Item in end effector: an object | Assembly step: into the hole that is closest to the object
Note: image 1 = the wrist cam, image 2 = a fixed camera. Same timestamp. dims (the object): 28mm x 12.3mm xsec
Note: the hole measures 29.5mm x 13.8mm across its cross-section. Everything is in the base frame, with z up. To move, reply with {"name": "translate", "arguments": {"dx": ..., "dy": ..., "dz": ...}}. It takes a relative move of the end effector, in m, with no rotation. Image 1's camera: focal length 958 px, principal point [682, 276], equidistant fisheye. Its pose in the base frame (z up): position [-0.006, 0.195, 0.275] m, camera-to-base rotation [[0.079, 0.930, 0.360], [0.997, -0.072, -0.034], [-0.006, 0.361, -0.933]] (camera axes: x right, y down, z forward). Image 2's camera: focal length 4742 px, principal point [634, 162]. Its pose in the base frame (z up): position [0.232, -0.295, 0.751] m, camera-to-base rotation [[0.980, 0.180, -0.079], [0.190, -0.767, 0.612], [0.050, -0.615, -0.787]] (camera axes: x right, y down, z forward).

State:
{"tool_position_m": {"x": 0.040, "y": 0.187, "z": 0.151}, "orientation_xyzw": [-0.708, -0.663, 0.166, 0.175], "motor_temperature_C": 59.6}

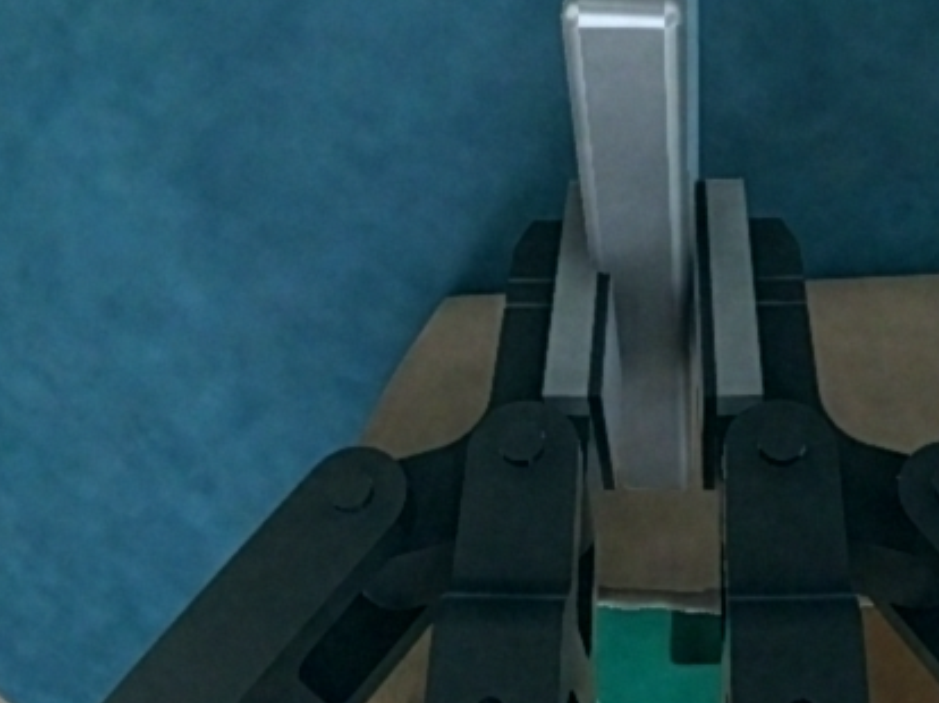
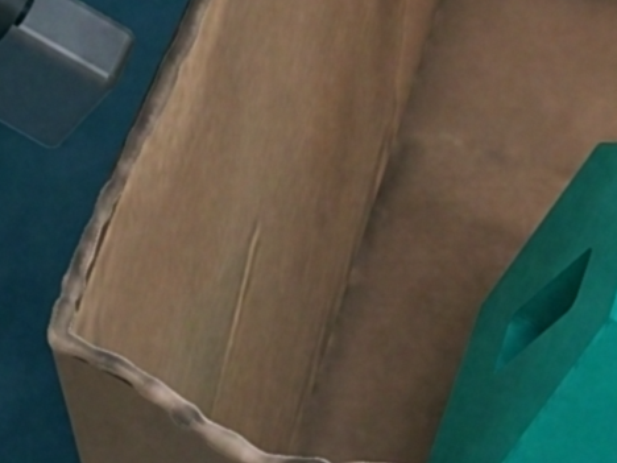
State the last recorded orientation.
[-0.708, -0.663, 0.166, 0.175]
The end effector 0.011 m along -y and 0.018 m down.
{"name": "translate", "arguments": {"dx": 0.000, "dy": -0.011, "dz": -0.018}}
